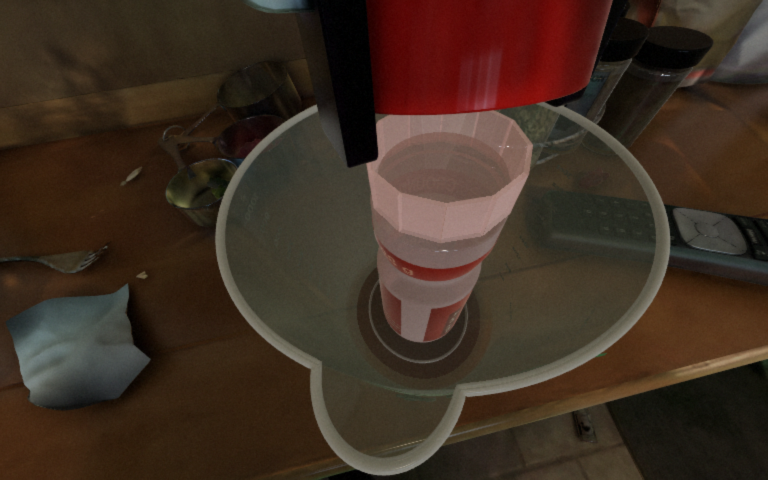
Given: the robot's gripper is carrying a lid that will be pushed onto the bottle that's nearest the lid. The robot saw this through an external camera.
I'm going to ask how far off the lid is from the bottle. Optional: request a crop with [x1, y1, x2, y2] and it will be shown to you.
[230, 0, 620, 390]
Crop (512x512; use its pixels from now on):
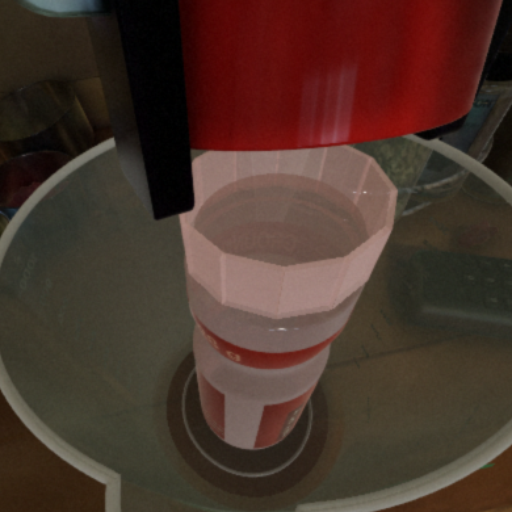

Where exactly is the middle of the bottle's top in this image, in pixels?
(282, 188)

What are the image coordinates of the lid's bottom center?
(294, 115)

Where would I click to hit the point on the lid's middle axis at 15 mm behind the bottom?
(298, 10)

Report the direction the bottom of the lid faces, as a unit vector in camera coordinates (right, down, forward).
[0.11, 0.80, 0.60]

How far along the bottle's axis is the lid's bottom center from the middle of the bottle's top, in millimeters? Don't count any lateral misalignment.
15.8 mm

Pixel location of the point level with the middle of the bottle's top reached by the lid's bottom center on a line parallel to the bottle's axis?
(284, 188)

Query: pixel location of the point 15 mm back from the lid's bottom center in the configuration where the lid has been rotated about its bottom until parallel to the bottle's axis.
(309, 13)

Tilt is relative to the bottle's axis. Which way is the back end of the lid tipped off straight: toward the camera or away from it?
The back end is tipped away from the camera.

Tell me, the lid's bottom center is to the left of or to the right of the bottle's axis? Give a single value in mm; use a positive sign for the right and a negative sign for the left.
0.4

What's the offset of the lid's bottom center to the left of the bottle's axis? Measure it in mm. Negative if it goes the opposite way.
-0.4

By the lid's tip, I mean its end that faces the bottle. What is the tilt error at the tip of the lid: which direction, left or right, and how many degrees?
Right, 6.7°

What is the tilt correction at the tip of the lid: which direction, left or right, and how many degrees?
Left, 6.7°
